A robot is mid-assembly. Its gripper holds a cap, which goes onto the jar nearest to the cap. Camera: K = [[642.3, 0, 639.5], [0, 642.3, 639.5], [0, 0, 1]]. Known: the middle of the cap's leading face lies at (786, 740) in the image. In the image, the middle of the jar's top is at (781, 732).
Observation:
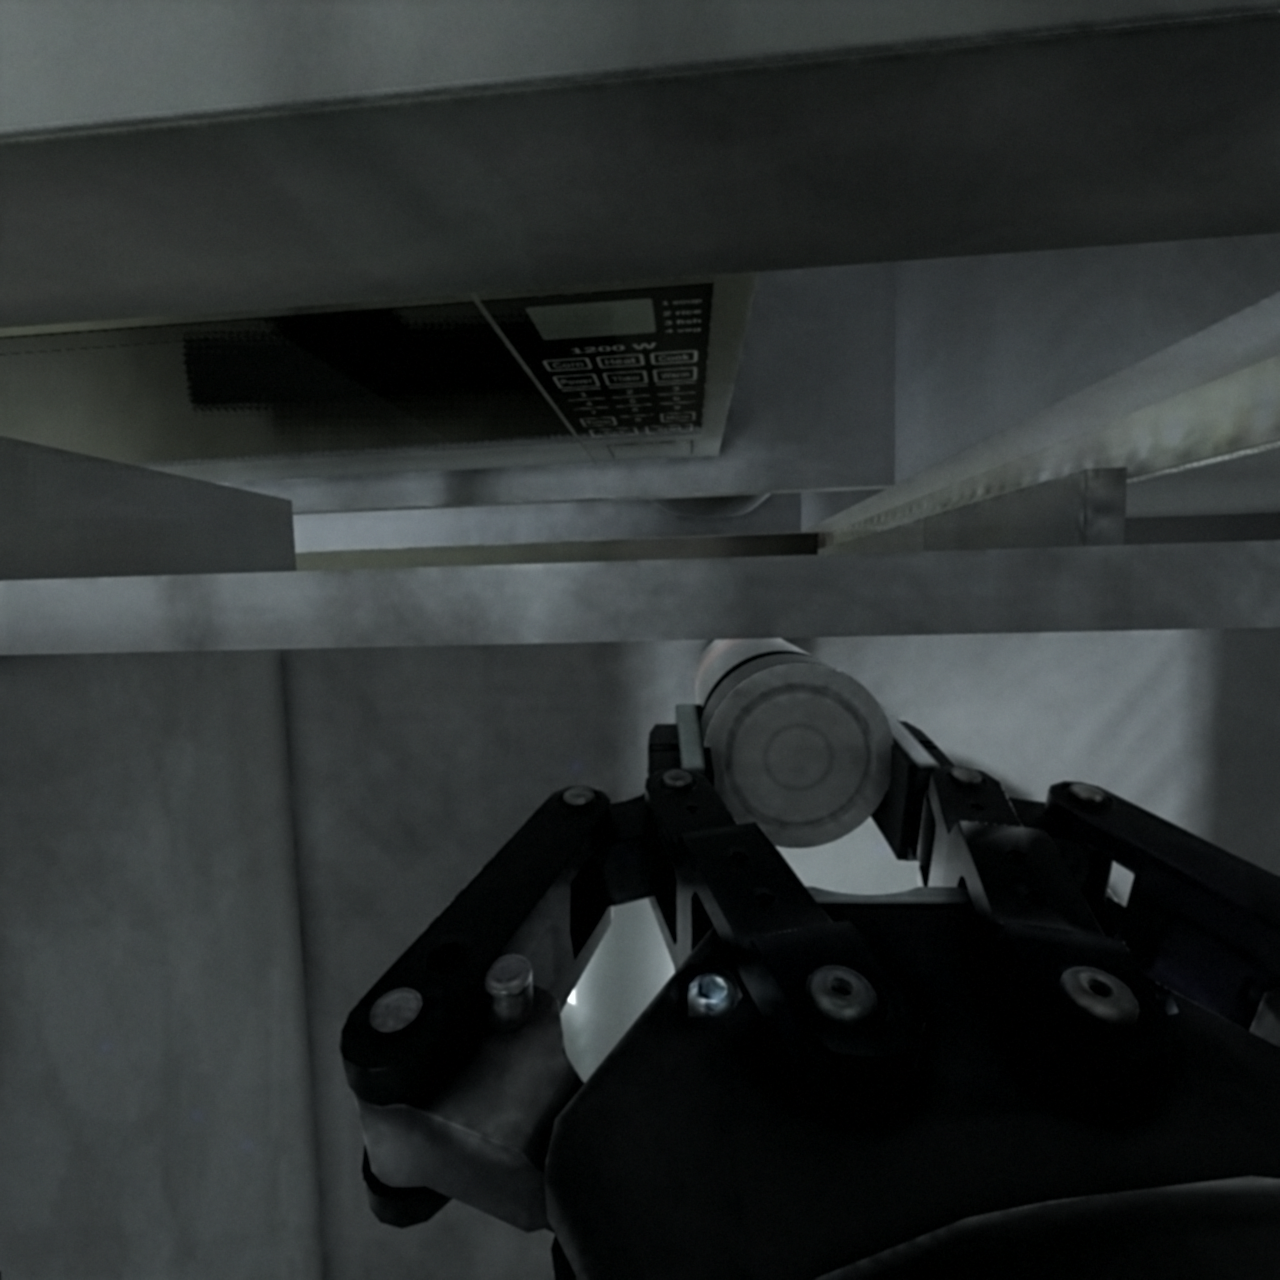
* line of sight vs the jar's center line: 15°
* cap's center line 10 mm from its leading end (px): (795, 753)
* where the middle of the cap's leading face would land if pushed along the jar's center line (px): (780, 732)

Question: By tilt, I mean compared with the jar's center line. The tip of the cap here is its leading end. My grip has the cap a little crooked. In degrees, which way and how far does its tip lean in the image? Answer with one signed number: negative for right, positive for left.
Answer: 3°

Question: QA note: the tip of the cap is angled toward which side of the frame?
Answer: Left
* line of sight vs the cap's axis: 20°
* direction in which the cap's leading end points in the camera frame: [0.02, -0.13, 0.99]
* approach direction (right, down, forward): [0.08, -0.08, 0.99]
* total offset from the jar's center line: 0.2 mm
